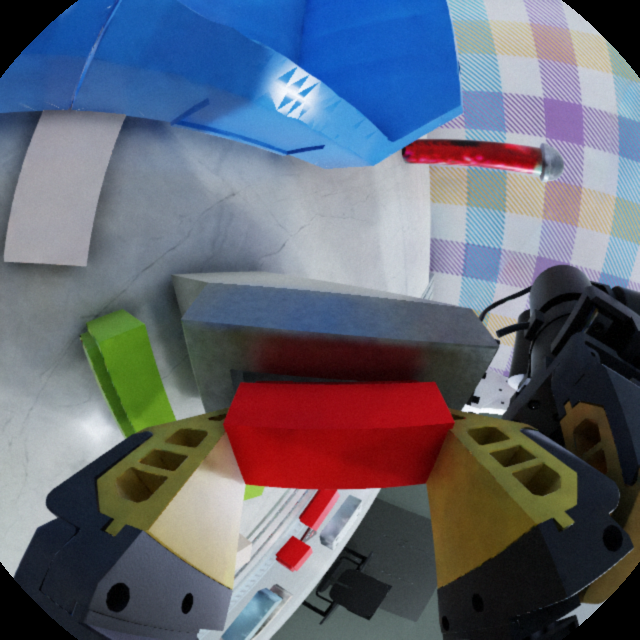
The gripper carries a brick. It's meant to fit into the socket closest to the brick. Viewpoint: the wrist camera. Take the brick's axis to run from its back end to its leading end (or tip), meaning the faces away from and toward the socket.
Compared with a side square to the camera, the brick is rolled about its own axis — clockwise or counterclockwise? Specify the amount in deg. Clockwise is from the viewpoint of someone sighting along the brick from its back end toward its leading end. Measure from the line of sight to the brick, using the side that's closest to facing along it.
Clockwise, 3°
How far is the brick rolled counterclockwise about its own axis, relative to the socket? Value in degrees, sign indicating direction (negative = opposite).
7
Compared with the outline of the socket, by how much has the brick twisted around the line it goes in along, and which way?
Anticlockwise, 7°.
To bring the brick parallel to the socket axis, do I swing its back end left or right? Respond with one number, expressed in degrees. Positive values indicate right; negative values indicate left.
1
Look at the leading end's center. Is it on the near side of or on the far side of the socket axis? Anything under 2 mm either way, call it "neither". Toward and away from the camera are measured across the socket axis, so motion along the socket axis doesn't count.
Near side
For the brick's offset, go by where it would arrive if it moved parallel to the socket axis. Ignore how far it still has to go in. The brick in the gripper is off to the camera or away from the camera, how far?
To the camera, 3 mm.
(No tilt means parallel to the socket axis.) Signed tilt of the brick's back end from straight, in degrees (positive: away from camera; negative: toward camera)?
-9°
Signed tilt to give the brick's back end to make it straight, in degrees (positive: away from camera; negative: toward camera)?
+9°
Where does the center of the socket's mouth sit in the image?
(318, 407)
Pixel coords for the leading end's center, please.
(337, 410)
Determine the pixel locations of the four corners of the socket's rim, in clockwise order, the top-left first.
(229, 369), (412, 383), (388, 433), (239, 422)
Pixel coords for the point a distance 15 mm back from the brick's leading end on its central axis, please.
(338, 441)
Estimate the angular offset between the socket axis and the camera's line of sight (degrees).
52°
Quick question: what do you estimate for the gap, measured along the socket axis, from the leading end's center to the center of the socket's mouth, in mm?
4 mm
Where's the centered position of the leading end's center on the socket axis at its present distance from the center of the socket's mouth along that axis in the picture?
(318, 415)
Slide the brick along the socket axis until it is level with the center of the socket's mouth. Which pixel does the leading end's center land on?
(337, 401)
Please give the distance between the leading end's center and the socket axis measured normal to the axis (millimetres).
8 mm
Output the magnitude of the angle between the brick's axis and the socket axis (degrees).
9°
